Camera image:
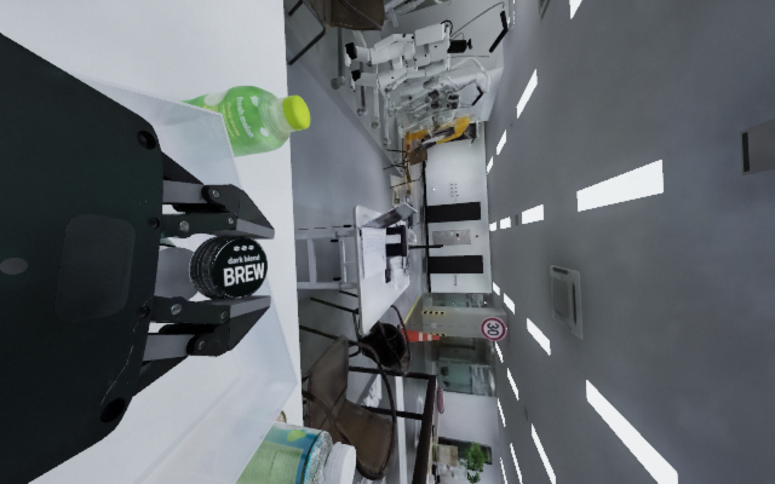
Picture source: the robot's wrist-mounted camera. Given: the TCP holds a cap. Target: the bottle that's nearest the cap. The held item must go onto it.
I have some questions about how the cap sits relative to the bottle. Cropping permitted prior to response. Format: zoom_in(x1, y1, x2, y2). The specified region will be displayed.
zoom_in(130, 190, 290, 350)
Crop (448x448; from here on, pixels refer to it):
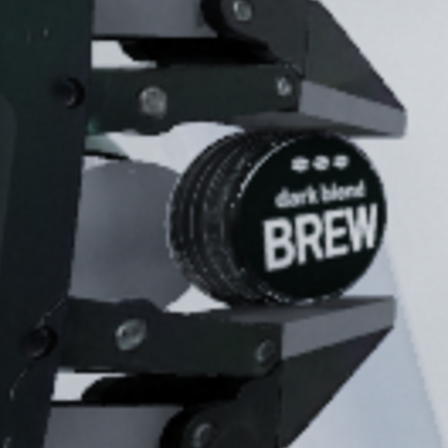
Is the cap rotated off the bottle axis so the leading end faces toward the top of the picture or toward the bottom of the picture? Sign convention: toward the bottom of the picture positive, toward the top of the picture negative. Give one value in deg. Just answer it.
-0.7
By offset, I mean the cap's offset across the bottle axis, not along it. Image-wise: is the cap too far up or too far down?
Too far up
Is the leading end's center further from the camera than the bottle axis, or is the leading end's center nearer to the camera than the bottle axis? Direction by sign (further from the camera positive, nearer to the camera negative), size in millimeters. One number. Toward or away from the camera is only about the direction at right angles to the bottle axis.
11.3
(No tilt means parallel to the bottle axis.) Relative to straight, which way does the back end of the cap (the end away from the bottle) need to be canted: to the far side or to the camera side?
Far side
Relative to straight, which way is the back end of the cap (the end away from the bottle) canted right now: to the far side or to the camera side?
Camera side
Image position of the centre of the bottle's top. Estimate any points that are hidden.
[131, 240]
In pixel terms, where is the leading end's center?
[259, 216]
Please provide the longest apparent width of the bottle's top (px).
188
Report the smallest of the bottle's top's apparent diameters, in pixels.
159
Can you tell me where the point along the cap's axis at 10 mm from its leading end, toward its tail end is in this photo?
[293, 216]
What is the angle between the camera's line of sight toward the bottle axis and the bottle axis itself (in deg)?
33.2
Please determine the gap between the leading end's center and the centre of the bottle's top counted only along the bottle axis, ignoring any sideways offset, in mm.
20.0
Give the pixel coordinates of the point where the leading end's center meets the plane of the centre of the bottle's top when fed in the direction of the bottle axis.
[189, 218]
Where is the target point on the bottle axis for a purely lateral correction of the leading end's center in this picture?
[204, 239]
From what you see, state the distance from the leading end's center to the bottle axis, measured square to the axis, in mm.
12.2
